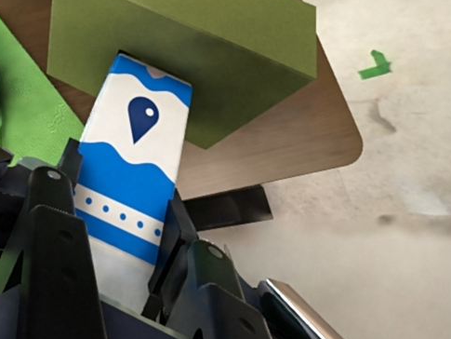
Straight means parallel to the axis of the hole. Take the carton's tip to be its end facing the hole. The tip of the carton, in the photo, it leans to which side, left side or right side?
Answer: left
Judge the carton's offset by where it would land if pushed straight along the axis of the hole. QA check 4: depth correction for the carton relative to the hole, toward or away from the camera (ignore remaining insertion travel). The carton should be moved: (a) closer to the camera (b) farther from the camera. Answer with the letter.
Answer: b
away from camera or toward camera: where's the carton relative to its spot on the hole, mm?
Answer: toward camera, 2 mm
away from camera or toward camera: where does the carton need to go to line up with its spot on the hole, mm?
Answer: away from camera, 2 mm
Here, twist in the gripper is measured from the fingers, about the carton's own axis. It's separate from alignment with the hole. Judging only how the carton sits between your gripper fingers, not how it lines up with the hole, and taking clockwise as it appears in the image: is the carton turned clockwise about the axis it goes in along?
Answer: No
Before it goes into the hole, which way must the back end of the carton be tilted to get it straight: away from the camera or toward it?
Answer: The back end must be tilted 3.7° away from the camera.
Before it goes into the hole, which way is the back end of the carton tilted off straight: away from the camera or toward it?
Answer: The back end is tilted 3.7° toward the camera.
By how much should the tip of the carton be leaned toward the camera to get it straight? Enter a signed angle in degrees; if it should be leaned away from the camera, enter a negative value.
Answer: 3.7°
